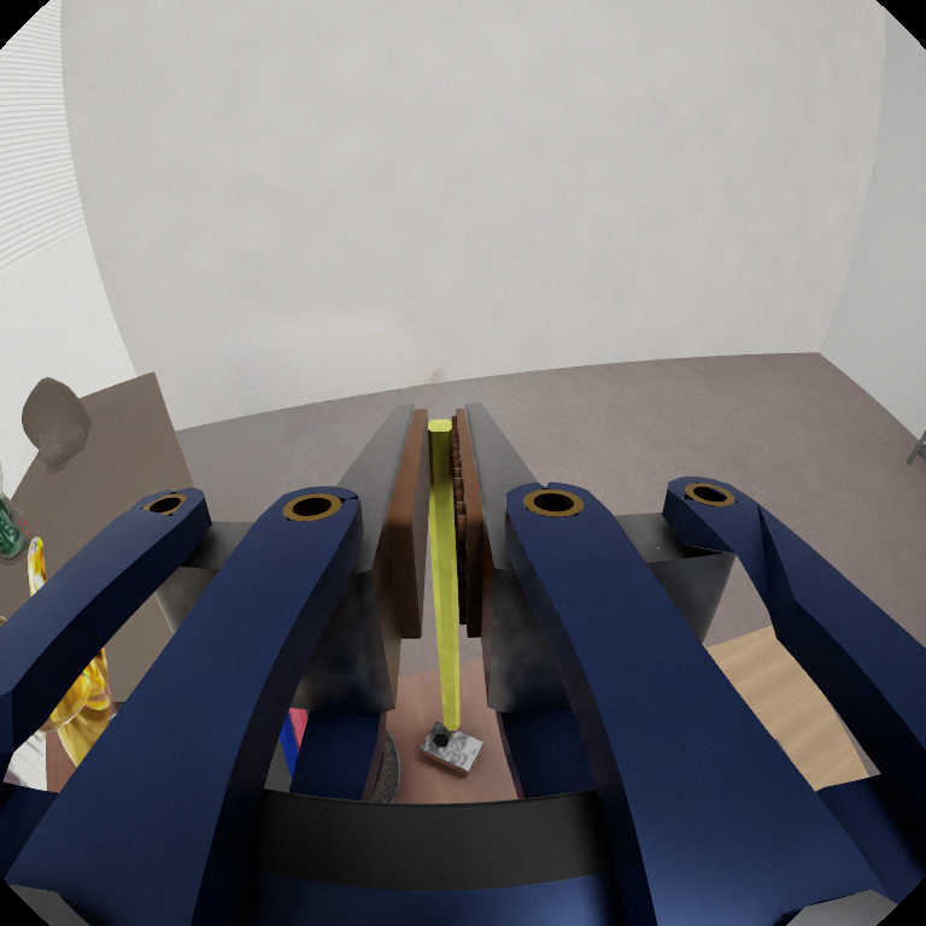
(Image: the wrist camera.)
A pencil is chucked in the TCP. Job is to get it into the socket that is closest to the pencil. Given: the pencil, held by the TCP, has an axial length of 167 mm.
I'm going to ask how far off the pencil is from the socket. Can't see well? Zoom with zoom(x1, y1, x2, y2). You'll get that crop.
zoom(360, 670, 490, 800)
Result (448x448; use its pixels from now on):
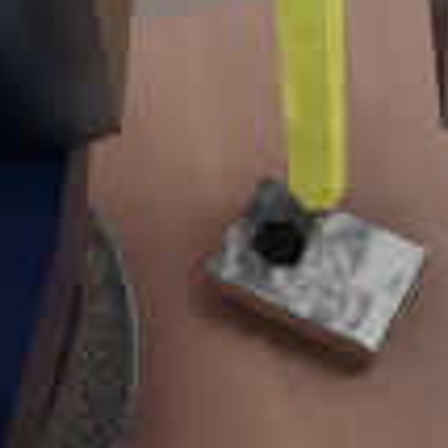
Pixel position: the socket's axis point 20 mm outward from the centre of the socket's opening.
(272, 218)
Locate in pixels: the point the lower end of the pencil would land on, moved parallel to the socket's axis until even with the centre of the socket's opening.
(320, 226)
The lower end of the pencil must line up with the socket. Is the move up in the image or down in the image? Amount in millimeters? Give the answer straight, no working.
down, 2.8 mm
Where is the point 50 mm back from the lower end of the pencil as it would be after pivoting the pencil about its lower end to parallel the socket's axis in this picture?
(310, 141)
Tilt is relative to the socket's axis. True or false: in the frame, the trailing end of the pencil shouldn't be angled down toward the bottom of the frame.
False
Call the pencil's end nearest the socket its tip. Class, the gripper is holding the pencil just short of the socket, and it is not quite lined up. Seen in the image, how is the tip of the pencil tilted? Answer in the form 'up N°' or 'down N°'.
down 12°
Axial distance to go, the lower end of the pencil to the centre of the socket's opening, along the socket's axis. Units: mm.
Hard to tell from nearly end-on: about 0 to 19 mm. A look from the side would settle it.
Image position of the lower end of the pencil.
(319, 220)
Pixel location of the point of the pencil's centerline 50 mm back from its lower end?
(311, 60)
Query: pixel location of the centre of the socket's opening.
(279, 243)
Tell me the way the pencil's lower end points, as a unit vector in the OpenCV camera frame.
[0.00, 0.86, 0.51]
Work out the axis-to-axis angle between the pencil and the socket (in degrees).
12°
